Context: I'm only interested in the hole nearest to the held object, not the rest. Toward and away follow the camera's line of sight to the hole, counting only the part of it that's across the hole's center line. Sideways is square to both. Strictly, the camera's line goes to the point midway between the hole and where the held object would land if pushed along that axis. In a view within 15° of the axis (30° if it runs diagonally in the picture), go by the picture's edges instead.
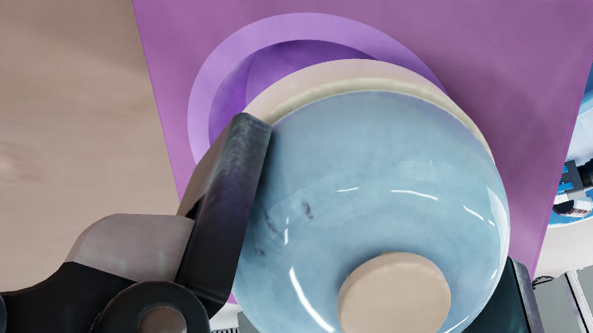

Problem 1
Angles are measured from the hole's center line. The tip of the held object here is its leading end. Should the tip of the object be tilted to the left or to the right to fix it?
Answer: The tip should be tilted to the right.
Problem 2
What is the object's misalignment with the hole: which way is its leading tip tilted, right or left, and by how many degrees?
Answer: Left, 18 degrees
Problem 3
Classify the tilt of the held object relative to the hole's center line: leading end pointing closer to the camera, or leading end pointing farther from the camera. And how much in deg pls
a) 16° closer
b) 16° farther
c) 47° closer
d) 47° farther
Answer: b
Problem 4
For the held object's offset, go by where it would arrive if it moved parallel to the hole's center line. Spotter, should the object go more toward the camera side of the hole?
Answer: No
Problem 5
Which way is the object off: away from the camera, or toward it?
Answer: toward
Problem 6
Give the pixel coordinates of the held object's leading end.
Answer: (350, 191)
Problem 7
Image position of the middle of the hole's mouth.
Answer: (320, 158)
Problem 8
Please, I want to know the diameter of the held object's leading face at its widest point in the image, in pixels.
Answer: 265 px
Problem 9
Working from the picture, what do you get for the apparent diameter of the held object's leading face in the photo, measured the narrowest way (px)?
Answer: 233 px
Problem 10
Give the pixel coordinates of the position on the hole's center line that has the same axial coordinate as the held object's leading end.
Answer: (304, 188)
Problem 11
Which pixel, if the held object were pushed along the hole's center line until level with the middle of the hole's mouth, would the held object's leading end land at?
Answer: (362, 160)
